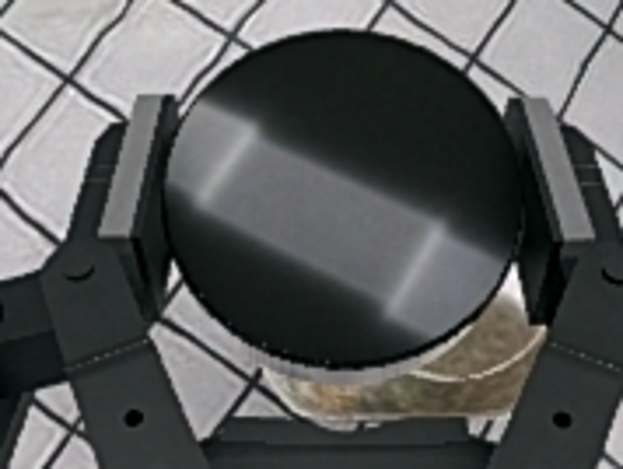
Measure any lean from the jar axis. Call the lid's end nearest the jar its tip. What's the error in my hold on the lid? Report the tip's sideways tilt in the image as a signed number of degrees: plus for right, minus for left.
6°

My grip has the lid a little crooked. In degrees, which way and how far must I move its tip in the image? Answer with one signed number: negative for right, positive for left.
6°

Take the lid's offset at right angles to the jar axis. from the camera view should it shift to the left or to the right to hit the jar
to the right

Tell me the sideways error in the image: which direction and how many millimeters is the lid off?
Left, 31.7 mm

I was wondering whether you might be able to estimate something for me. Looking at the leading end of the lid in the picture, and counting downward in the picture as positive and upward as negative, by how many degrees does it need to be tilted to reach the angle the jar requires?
-8°

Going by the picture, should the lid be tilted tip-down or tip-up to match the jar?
tip-up

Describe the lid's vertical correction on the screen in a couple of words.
Move it down

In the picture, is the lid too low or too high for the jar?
It's too high in the picture.

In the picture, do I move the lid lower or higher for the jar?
Move it lower in the picture.
